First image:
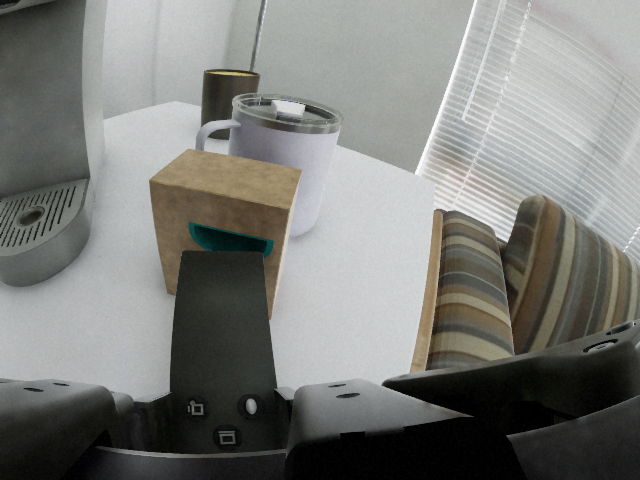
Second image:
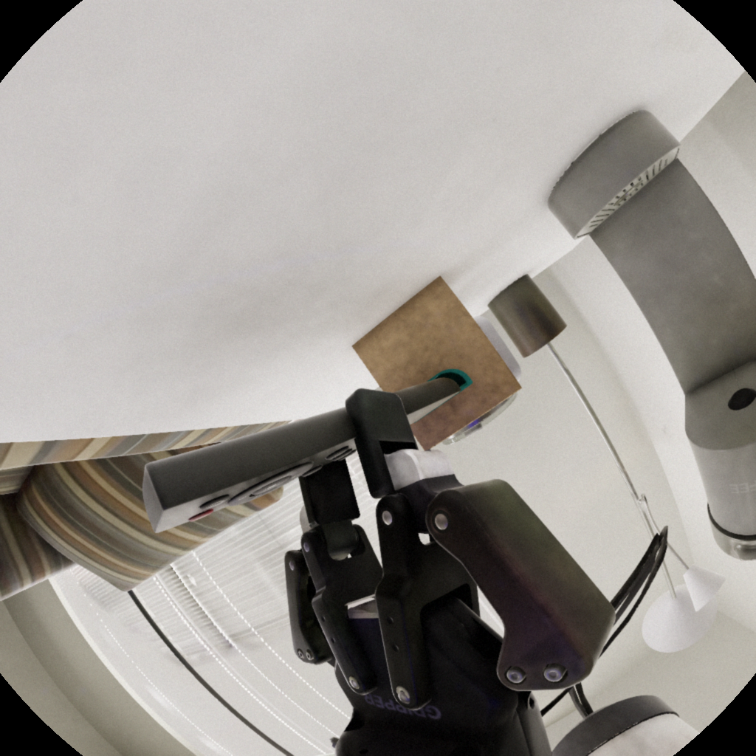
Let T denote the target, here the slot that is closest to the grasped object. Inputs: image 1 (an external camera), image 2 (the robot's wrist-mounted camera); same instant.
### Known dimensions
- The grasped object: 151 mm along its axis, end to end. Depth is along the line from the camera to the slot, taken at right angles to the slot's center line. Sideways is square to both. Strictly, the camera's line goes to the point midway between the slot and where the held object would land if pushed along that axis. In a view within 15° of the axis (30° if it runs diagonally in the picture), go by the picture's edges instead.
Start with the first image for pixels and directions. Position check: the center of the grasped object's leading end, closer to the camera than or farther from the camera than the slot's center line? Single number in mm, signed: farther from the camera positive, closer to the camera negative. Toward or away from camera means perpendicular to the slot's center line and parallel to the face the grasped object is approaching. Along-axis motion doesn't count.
-0.7
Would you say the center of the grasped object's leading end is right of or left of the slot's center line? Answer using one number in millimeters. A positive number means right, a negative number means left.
+0.5
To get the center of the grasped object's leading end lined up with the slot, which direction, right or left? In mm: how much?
0.5 mm left
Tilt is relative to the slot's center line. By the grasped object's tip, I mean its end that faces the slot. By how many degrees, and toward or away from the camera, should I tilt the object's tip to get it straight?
3 degrees, away from the camera.
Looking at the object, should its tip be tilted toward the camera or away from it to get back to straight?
away
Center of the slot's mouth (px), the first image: [229, 244]
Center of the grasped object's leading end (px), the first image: [222, 259]
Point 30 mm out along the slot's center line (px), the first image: [208, 286]
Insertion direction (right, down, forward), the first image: [0.06, -0.59, 0.80]
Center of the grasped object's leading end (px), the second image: [431, 397]
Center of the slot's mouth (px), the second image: [435, 392]
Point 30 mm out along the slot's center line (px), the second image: [426, 400]
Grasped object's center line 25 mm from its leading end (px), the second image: [408, 406]
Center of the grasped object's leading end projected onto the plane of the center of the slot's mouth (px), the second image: [434, 393]
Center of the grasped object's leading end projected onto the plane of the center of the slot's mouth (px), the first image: [230, 243]
